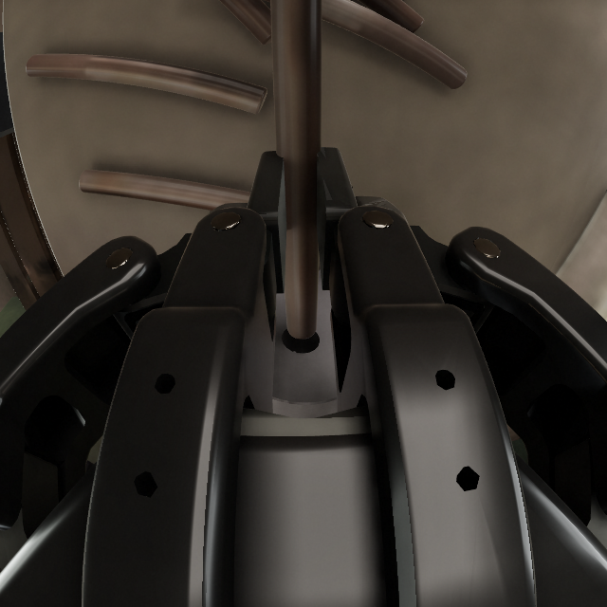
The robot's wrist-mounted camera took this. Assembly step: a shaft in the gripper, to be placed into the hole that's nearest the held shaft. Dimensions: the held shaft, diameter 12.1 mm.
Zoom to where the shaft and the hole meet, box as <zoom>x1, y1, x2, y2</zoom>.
<zoom>210, 260, 350, 400</zoom>
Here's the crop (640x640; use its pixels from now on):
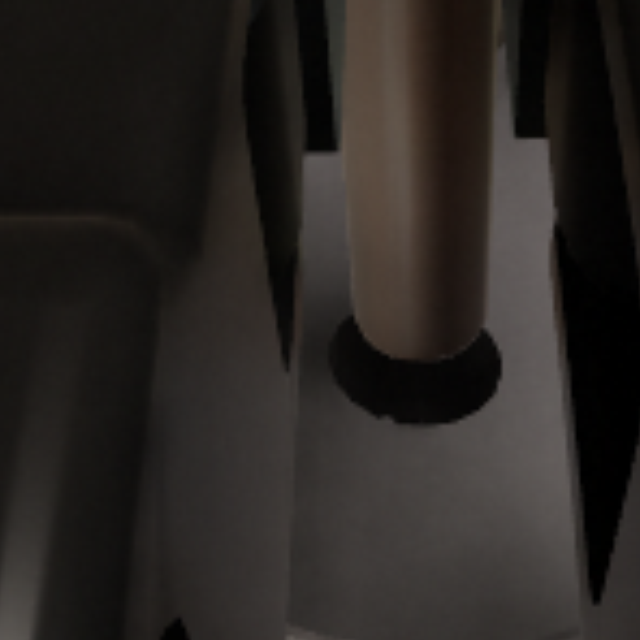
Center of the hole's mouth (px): (415, 359)
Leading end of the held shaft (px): (421, 315)
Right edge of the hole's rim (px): (502, 372)
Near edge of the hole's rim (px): (405, 425)
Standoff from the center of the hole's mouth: 4 mm
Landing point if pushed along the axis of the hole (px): (416, 346)
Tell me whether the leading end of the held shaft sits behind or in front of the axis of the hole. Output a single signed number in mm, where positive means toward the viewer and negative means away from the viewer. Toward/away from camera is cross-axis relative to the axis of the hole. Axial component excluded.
-2
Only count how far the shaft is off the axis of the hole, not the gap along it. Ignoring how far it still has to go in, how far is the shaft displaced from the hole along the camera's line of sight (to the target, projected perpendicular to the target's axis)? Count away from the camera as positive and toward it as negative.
+2 mm
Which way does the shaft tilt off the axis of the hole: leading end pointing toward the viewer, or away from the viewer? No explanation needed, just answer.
Away
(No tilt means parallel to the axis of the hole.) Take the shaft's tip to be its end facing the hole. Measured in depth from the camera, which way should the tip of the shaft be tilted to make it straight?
Toward the camera
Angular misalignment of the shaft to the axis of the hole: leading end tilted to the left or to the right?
Right
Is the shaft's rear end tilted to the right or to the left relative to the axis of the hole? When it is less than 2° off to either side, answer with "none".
Left
